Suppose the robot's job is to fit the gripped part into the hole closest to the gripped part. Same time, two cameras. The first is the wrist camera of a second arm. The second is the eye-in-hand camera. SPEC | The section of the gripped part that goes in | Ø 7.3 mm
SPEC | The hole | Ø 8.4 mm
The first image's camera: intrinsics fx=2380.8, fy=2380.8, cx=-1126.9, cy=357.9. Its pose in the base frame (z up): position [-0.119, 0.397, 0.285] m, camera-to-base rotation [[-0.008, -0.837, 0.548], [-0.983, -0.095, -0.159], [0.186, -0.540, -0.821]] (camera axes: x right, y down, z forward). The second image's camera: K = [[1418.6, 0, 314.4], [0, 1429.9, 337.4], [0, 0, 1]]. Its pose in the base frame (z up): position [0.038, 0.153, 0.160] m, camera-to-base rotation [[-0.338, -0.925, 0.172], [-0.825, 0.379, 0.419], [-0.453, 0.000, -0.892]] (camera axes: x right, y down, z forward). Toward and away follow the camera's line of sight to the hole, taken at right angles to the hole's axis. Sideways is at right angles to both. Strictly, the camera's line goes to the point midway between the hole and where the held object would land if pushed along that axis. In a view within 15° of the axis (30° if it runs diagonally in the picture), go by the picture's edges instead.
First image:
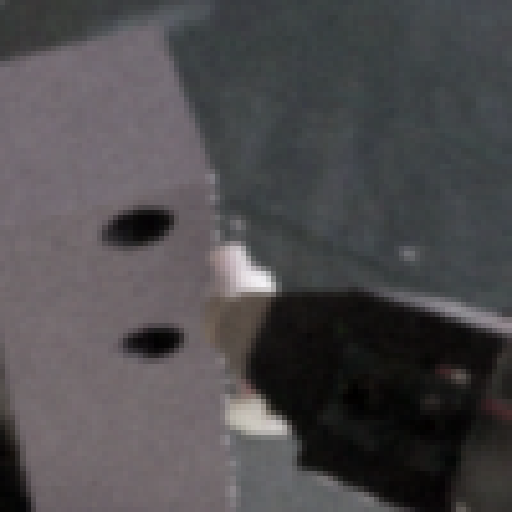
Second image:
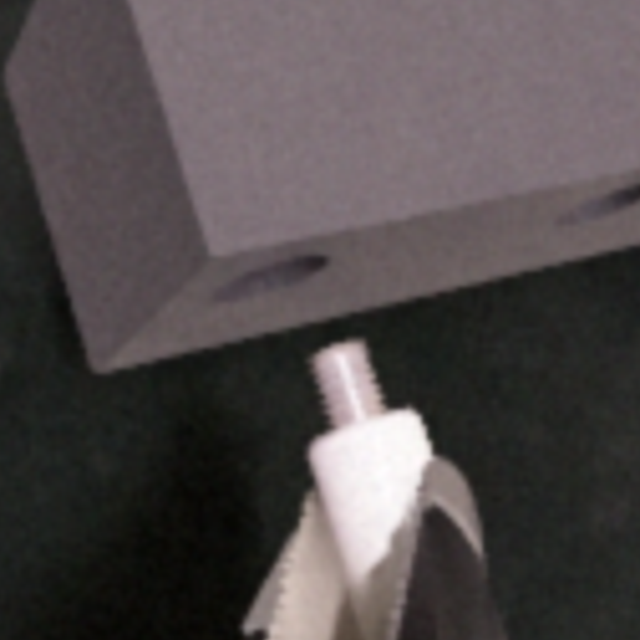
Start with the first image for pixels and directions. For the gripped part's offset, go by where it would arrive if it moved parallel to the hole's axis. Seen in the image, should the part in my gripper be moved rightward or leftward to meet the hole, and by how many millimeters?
Leftward, 8.4 mm

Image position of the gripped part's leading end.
(226, 250)

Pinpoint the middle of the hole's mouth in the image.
(137, 228)

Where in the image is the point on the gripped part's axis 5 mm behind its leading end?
(237, 283)

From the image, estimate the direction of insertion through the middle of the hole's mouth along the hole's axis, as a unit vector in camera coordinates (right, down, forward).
[0.03, -0.83, 0.55]

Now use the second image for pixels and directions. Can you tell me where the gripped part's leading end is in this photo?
(334, 346)

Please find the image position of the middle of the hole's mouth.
(269, 279)

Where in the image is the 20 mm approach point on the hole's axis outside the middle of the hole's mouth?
(363, 569)

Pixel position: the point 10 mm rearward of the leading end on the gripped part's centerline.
(386, 505)

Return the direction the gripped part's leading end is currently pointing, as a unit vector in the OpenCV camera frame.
[-0.31, -0.94, 0.14]

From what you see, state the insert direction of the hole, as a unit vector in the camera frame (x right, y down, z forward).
[-0.31, -0.94, 0.16]

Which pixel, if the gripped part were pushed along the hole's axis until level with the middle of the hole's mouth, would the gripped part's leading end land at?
(300, 241)

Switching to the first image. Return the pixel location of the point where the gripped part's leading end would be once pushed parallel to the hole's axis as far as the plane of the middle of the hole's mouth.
(210, 206)

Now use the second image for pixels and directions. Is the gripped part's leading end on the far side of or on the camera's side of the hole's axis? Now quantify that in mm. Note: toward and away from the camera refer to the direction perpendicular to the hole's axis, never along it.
Camera's side, 8.0 mm
